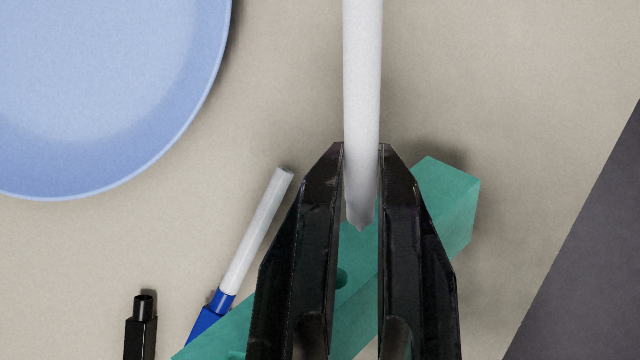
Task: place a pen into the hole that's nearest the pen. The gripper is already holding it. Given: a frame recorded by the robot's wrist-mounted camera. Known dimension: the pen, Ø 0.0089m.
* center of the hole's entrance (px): [332, 278]
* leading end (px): [360, 230]
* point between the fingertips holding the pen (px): [361, 148]
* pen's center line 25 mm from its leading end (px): [361, 165]
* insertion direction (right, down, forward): [0.04, 0.78, 0.62]
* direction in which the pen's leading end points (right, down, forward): [0.04, 0.74, 0.67]
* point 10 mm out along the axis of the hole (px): [332, 255]
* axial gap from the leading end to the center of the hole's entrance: 20.6 mm
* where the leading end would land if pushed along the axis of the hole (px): [360, 278]
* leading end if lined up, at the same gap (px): [331, 230]
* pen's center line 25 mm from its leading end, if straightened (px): [360, 161]
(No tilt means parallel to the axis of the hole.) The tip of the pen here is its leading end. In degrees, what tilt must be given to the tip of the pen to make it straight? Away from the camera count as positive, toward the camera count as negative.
-4.0°
